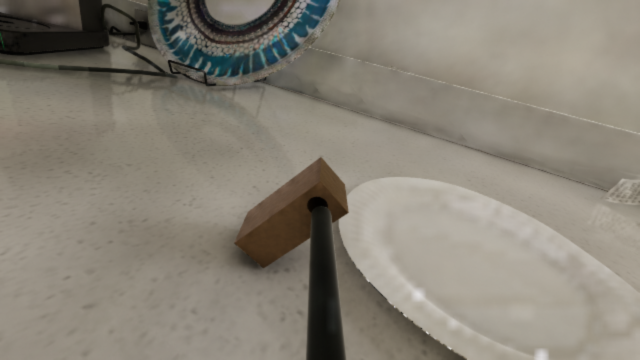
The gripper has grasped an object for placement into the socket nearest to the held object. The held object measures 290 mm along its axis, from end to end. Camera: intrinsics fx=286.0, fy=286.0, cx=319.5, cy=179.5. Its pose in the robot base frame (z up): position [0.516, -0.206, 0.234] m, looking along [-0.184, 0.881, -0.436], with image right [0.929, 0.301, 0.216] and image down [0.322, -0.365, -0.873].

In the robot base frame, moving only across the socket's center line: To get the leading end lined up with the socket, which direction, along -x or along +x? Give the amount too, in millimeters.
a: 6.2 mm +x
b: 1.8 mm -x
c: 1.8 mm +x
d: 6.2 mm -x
b
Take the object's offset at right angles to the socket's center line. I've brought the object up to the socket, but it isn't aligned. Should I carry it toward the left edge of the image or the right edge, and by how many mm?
The left edge, 2.1 mm
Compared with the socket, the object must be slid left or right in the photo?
Left
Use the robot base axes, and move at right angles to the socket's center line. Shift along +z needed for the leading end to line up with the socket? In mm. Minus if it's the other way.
-1.1
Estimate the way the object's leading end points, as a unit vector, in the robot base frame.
[-0.28, 0.95, -0.11]
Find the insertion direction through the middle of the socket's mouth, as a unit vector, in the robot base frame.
[-0.29, 0.96, 0.00]
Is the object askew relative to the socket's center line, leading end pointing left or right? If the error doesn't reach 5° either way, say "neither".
neither
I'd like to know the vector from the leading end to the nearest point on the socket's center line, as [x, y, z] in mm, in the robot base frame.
[-1.8, -0.6, -1.1]
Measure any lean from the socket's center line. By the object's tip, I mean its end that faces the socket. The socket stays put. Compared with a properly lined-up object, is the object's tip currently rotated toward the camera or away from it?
The tip is rotated 6.5° away from the camera.
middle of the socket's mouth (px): (317, 205)
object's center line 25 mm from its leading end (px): (321, 242)
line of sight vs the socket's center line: 31.5°
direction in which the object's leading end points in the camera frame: [0.00, -0.34, 0.94]
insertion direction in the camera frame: [0.02, -0.44, 0.90]
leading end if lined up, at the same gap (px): (317, 216)
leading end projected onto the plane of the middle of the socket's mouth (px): (321, 204)
